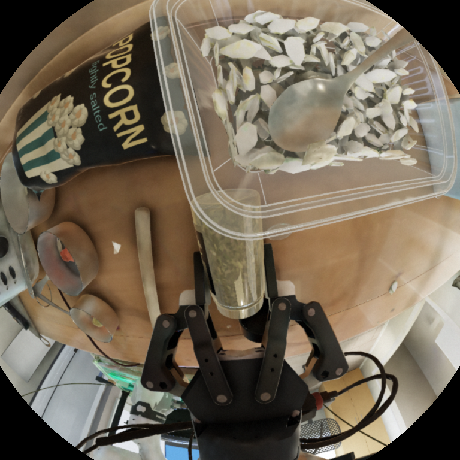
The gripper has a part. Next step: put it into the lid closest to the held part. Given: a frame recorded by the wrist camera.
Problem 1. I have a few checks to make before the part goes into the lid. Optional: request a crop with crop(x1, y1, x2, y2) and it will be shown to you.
crop(150, 220, 320, 390)
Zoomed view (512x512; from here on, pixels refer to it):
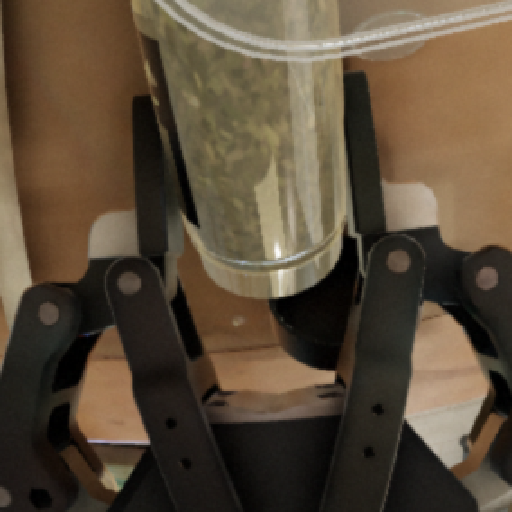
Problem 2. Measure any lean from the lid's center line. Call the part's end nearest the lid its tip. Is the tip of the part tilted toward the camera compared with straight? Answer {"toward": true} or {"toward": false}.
{"toward": false}
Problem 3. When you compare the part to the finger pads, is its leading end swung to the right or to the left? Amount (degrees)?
1° right
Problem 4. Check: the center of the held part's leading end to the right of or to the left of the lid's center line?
left
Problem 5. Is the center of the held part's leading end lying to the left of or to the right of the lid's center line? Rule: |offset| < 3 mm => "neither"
left
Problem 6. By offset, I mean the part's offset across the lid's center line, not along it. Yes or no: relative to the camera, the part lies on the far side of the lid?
Yes
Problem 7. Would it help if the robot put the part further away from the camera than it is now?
No
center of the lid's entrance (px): (346, 285)
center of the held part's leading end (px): (270, 245)
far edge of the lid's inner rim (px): (338, 237)
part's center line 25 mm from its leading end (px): (260, 174)
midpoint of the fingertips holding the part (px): (252, 89)
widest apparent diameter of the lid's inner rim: 149 px
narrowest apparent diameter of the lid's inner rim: 105 px
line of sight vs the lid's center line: 44°
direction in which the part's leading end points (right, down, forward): [0.13, 0.91, 0.39]
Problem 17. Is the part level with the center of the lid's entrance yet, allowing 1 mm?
no
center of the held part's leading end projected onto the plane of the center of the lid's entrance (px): (276, 285)
